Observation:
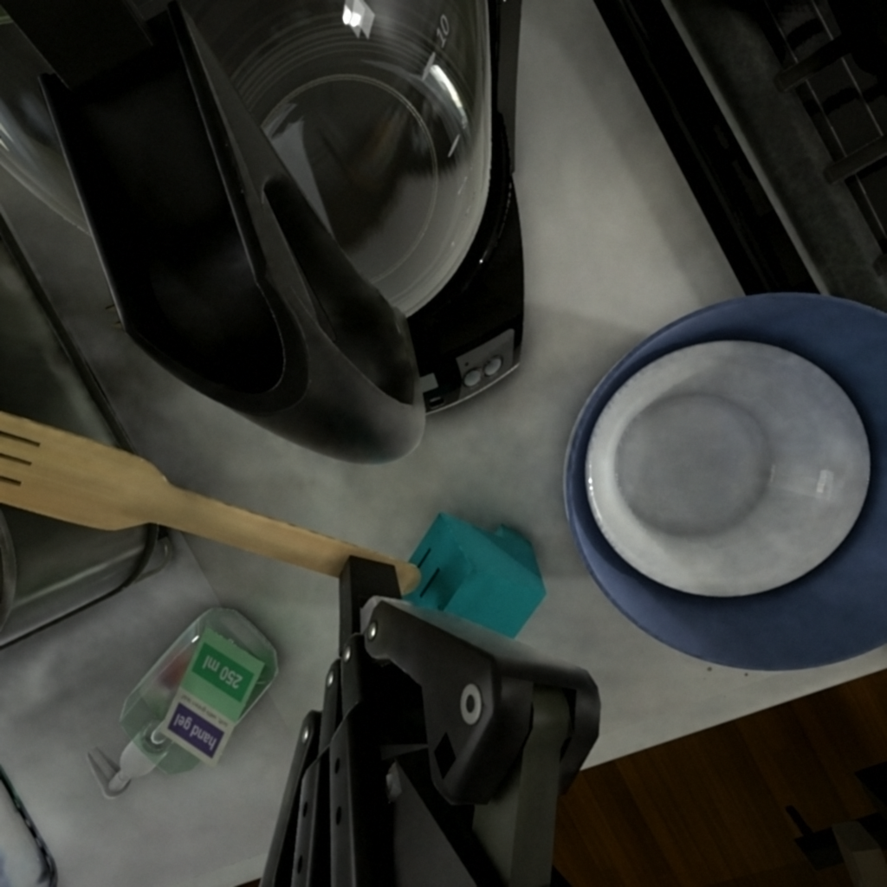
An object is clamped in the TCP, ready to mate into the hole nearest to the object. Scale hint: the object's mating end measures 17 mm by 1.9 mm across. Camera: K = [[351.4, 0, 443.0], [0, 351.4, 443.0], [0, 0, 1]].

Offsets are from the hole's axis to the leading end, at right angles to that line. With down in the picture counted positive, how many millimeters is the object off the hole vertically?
2 mm

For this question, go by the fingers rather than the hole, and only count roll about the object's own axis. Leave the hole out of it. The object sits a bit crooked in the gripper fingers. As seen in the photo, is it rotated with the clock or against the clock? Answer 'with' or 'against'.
against

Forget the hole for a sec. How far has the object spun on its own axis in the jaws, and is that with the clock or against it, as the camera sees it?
9 degrees against the clock

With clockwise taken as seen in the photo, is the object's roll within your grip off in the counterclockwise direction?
Yes
